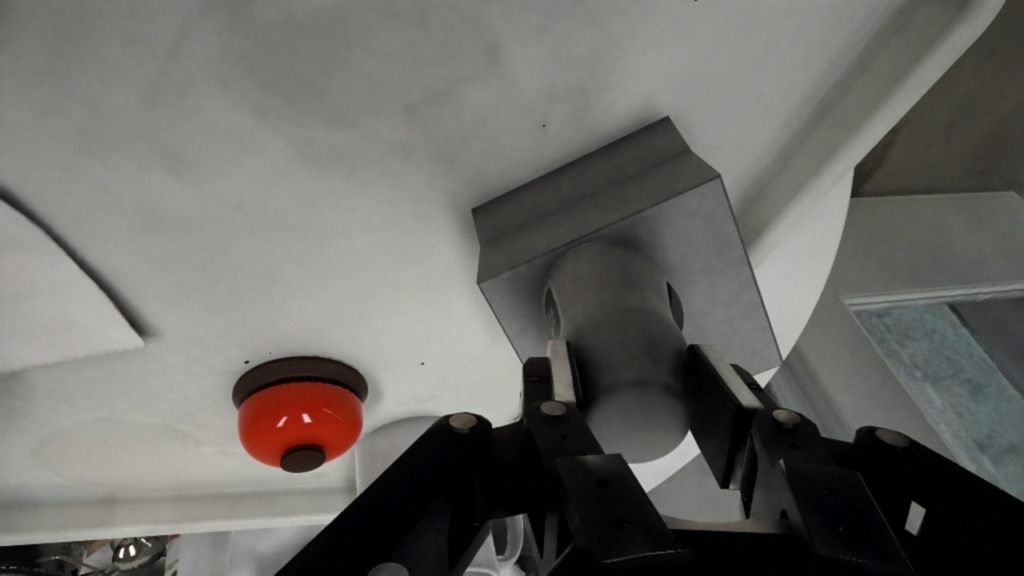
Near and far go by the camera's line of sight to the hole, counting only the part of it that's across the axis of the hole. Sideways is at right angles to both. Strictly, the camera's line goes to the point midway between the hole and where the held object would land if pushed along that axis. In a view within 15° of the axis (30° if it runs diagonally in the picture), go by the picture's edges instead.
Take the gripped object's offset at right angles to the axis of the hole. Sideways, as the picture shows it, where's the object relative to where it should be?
Too far left
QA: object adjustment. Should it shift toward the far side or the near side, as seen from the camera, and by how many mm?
Far side, 13.5 mm
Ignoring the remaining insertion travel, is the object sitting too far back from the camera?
No.
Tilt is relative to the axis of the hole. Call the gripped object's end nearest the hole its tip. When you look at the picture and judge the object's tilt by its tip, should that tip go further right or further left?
The tip should go further left.
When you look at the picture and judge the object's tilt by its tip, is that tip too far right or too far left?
The tip is too far right.
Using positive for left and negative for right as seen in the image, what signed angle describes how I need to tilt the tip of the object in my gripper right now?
1.7°
